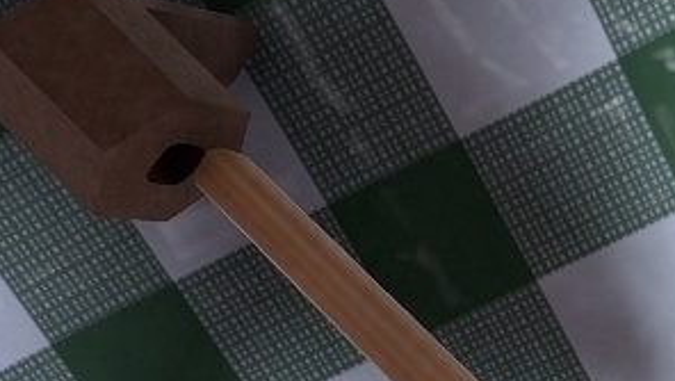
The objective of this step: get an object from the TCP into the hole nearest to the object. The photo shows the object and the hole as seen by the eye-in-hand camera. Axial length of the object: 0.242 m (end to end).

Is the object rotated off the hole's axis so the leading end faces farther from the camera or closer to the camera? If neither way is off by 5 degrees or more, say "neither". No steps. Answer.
Farther
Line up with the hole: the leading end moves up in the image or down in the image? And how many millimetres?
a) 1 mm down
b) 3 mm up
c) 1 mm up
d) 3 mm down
d
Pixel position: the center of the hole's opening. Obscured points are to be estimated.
(176, 164)
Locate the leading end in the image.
(217, 166)
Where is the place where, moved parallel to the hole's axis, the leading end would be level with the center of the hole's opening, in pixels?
(197, 146)
